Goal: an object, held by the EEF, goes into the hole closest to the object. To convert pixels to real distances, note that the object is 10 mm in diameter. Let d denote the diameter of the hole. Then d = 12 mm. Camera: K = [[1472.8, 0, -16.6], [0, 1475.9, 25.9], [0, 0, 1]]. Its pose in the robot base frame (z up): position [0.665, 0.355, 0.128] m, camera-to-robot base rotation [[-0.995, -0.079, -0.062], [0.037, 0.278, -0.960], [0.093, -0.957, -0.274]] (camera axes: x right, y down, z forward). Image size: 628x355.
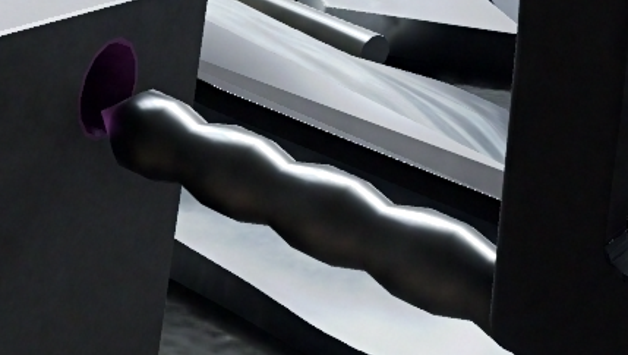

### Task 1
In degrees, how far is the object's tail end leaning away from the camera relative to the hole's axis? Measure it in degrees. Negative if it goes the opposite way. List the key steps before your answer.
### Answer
Leading end at (100, 111)
30 mm back along its center line: (314, 208)
If it were straight, that would be at (328, 187)
The difference has a component of 5.6 px closer to the camera
At about 3.42 px/mm, that's 5.6 / 3.42 = 1.6 mm
Its tail end leans asin(1.6 / 30) = 3° that way, so its leading end points farther from the camera
=> -3
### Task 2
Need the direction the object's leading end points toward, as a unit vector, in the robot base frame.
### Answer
[0.70, -0.71, 0.06]
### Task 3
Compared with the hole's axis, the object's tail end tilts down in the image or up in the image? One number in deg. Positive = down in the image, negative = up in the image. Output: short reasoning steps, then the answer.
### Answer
Leading end at (100, 111)
30 mm back along its center line: (314, 208)
If it were straight, that would be at (328, 187)
The difference has a component of 24.3 px down in the image
At about 9.26 px/mm, that's 24.3 / 9.26 = 2.6 mm
Its tail end leans asin(2.6 / 30) = 5° that way, so its leading end points up in the image
=> 5
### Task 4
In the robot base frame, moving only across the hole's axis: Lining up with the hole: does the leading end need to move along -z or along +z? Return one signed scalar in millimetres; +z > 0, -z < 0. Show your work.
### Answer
Move down in the image ≈ -2.8 mm, along [0.23, 0.27, -0.93]
Move farther from the camera ≈ 0.9 mm, along [-0.61, -0.71, -0.36]
z: -2.8 × -0.93 + 0.9 × -0.36 = 2.3 mm
=> 2.3
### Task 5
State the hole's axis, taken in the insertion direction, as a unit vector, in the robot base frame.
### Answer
[0.76, -0.65, 0.00]
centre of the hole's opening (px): (108, 89)
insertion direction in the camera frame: [-0.78, -0.24, 0.58]
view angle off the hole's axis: 60°
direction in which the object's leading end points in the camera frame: [-0.72, -0.31, 0.62]
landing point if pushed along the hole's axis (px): (97, 110)
